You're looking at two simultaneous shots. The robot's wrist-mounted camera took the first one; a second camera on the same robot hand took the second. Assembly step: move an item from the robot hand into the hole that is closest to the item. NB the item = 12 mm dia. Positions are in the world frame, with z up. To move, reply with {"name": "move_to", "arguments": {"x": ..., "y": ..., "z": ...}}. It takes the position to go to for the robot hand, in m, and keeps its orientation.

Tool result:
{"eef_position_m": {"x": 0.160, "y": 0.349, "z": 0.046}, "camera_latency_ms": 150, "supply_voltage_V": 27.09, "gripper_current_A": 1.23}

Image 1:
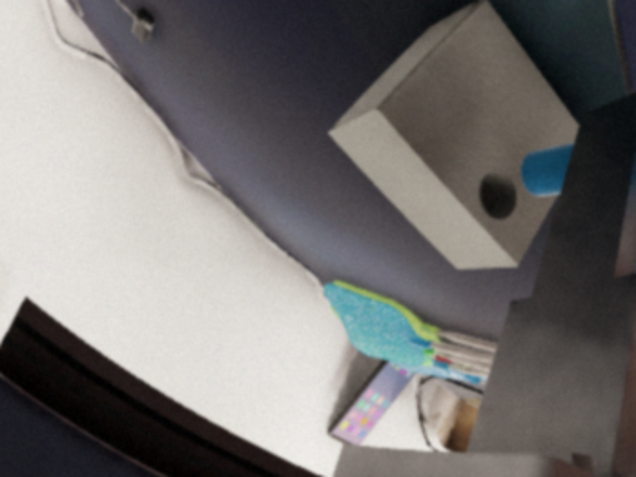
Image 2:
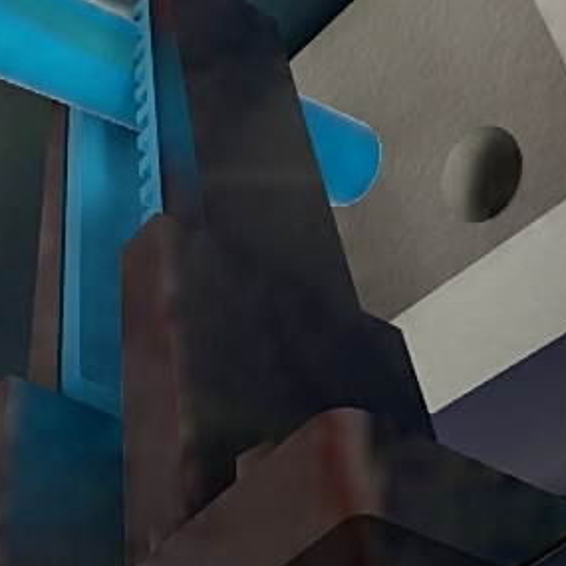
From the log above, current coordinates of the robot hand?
{"x": 0.160, "y": 0.349, "z": 0.046}
